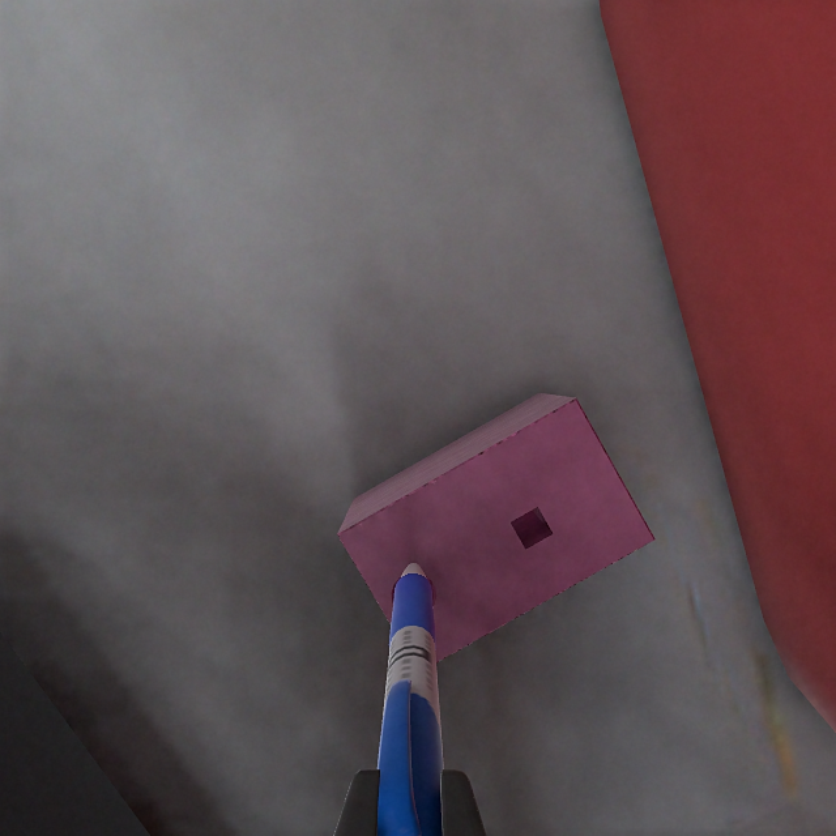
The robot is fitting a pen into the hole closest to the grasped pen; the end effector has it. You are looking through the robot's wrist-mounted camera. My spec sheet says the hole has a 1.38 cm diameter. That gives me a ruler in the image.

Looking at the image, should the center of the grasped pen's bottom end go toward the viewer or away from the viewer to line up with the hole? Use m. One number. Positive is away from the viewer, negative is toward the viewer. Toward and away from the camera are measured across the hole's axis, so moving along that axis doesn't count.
+0.0087
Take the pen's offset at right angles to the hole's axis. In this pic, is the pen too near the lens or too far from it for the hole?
Too near
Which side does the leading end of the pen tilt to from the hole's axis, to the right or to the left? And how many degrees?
0 deg
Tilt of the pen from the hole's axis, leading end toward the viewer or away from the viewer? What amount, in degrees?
0 deg
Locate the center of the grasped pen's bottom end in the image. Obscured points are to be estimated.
(413, 569)
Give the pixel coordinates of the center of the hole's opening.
(413, 594)
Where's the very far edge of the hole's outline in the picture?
(414, 617)
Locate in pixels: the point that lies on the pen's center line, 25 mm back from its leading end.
(413, 595)
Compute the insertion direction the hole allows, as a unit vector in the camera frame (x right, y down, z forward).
[-0.01, -0.06, 1.00]
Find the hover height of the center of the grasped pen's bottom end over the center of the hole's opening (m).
0.0030
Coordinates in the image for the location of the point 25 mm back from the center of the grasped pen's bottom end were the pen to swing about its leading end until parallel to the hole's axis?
(413, 595)
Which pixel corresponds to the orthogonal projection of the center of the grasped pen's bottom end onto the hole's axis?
(414, 598)
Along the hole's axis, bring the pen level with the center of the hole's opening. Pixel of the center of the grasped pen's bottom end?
(413, 567)
